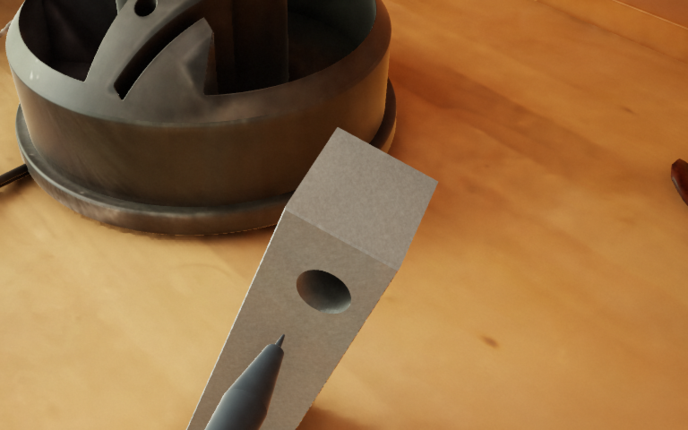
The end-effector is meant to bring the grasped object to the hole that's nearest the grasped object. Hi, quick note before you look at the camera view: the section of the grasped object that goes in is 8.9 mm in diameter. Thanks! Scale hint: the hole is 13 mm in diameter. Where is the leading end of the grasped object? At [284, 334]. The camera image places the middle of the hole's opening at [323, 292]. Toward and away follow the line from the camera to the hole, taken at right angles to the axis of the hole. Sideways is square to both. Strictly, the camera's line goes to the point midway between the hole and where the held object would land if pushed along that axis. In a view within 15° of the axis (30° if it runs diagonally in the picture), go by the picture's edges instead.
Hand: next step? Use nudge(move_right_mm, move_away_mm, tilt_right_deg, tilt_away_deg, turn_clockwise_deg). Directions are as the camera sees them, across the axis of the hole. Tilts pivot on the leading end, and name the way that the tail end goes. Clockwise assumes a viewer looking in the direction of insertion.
nudge(3.0, 1.5, 0, 4, 0)
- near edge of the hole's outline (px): [333, 274]
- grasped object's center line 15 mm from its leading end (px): [255, 387]
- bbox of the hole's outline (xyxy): [296, 269, 351, 313]
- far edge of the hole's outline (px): [314, 308]
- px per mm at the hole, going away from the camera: 3.0
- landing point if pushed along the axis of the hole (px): [313, 281]
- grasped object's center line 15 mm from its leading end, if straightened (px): [253, 389]
